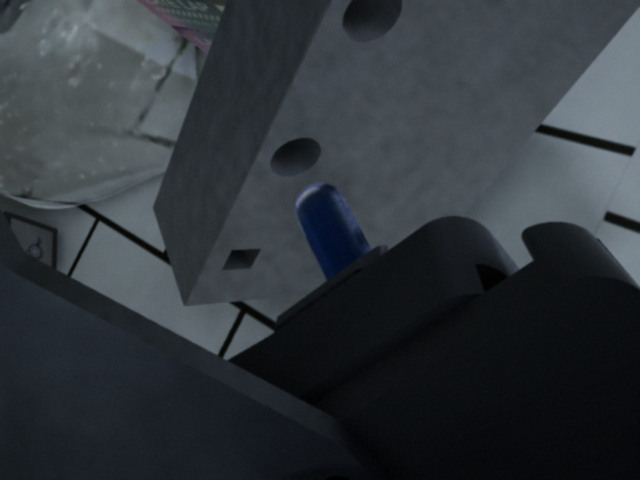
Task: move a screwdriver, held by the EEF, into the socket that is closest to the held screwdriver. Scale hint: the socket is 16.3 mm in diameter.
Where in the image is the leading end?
[312, 192]

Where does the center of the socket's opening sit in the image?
[295, 157]

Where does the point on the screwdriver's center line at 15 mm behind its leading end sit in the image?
[332, 232]

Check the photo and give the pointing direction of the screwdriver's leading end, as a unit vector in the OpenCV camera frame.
[-0.36, -0.76, 0.53]

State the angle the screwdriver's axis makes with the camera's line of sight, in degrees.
54°

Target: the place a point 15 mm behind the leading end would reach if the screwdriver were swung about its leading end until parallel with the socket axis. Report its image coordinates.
[332, 233]

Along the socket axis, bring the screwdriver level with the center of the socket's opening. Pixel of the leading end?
[293, 153]

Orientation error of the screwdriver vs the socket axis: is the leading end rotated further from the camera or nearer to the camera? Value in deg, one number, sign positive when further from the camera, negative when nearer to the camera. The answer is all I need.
1

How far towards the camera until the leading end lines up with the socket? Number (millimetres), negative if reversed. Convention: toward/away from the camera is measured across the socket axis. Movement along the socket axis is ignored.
-2

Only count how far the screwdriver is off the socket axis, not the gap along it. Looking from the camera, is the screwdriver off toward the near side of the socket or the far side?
Near side

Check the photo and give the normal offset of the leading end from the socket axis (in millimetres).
2 mm

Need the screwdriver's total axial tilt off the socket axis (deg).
1°
